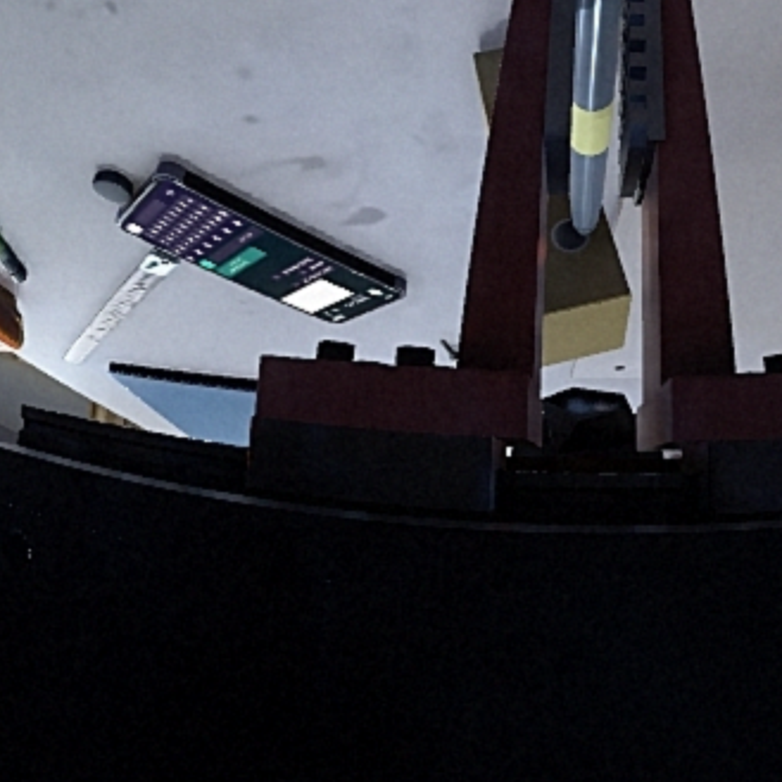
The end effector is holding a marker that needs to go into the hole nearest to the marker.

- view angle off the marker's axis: 23.6°
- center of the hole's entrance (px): (570, 235)
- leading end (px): (584, 233)
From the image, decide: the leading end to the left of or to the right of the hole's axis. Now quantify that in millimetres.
right, 3.8 mm
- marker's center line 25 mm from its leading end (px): (586, 193)
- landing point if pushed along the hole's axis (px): (584, 235)
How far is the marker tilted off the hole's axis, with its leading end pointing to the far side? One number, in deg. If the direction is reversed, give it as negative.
6.9
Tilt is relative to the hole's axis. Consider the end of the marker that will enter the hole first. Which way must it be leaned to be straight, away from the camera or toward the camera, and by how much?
Toward the camera, 6.9°
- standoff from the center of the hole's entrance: 1.3 mm
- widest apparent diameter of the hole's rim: 33 px
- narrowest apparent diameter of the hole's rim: 28 px
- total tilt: 7.0°
